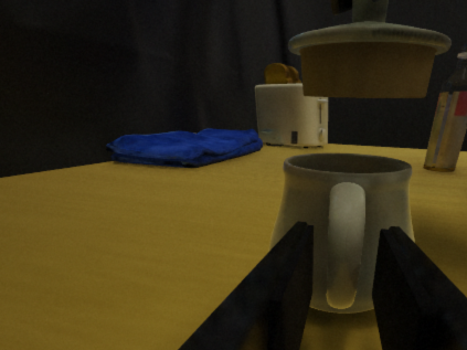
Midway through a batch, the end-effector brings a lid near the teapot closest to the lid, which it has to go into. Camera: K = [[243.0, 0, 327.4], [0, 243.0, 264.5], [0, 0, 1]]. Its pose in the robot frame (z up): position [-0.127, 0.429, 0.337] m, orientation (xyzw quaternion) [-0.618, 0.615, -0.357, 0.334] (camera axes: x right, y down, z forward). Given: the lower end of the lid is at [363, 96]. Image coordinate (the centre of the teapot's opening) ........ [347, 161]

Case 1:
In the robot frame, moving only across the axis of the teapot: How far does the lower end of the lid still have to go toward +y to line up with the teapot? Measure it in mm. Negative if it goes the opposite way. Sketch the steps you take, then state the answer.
Move to the right ≈ -5.0 mm, along [-0.11, -0.99, 0.00]
Move further from the camera ≈ -1.0 mm, along [0.99, -0.11, 0.00]
y: -5.0 × -0.99 + -1.0 × -0.11 = 5.1 mm
Answer: 5.1

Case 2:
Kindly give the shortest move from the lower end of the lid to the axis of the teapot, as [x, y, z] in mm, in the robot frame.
[-0.4, 5.1, 0.0]

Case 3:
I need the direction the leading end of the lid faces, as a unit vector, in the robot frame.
[0.07, -0.02, -1.00]

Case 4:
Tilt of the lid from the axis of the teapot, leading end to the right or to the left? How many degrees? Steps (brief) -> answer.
Leading end at [363, 96]
20 mm back along its center line: [367, 34]
If it were straight, that would be at [368, 35]
The difference has a component of 0.7 px to the left
At about 2.55 px/mm, that's 0.7 / 2.55 = 0.3 mm
Its tail end leans asin(0.3 / 20) = 1° that way, so its leading end points to the right
Answer: right, 1 degree

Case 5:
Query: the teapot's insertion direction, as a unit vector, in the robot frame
[0.00, 0.00, -1.00]

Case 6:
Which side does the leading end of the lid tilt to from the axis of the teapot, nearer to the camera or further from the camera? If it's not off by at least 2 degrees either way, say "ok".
further

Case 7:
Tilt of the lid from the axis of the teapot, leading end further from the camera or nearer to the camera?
further

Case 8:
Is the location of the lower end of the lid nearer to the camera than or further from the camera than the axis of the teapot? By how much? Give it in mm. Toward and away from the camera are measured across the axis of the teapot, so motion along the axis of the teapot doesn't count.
Unclear from this view: probably between 7.0 mm nearer and 7.0 mm further. A closer look or another angle would help.

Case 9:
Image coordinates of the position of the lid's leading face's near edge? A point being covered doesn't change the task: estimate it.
[364, 97]

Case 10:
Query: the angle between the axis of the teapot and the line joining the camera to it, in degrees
82 degrees

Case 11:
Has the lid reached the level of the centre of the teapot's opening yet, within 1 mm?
no

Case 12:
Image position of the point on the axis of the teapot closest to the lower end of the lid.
[351, 96]

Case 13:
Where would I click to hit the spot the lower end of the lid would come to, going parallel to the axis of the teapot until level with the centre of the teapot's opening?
[357, 161]
